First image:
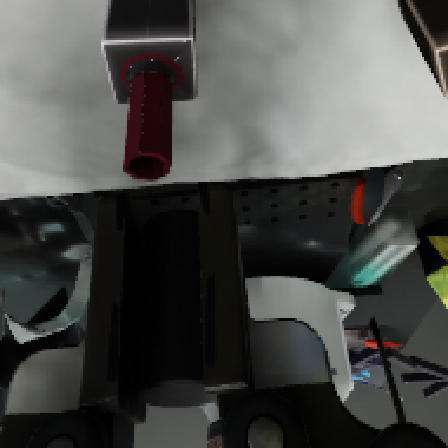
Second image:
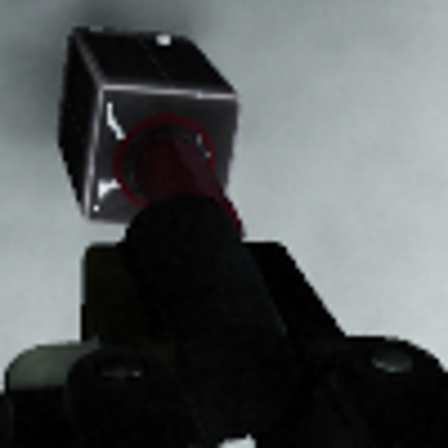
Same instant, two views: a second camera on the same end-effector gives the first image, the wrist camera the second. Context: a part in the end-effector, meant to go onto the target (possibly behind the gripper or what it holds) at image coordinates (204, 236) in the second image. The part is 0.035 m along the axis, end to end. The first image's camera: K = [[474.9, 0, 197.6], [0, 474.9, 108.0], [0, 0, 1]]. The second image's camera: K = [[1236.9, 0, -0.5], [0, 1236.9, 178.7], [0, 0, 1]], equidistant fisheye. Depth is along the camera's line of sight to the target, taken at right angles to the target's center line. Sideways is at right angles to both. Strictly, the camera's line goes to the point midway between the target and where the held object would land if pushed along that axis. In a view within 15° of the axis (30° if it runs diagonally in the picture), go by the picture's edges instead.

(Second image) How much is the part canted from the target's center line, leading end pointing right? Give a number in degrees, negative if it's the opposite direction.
+2
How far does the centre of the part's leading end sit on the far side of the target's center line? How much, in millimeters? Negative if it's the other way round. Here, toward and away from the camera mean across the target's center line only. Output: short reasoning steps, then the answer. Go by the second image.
The second image: leading end at x=179, y=248, target at x=204, y=236
The first image: leading end at x=178, y=228, target at x=147, y=167
Let g be the gap along the axis, d the offset away from the second image's camera, and s the offset to the right in the second image
s ≈ -4.0 mm
In the second image it looks -0.1 mm out along the axis: 0.43 g + 0.9 d + 0.02 s = -0.1
In the first image it looks 14.2 mm out along the axis: 0.82 g - 0.43 d + 0.37 s = 14.2
Solving: g = 15.3 mm, d = -7.3 mm
So: -7.3
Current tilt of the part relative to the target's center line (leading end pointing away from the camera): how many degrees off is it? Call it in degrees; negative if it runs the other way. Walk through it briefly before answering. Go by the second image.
Leading end at x=179, y=248
30 mm back along its center line: x=223, y=362
If it were straight, that would be at x=226, y=348
The difference has a component of 11.0 px farther from the camera
At about 7.26 px/mm, that's 11.0 / 7.26 = 1.5 mm
Its back end leans asin(1.5 / 30) = 3° that way, so its leading end points closer to the camera
So: -3
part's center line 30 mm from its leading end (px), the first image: x=181, y=367
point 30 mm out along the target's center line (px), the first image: x=142, y=286
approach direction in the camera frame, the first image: [-0.04, -0.75, 0.66]
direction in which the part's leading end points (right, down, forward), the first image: [-0.04, -0.70, 0.71]
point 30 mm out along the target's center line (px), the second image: x=251, y=324
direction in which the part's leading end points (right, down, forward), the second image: [-0.04, -0.40, 0.92]
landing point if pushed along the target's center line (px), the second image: x=161, y=208
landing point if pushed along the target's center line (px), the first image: x=177, y=174
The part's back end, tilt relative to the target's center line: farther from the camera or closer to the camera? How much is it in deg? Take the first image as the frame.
closer, 4°
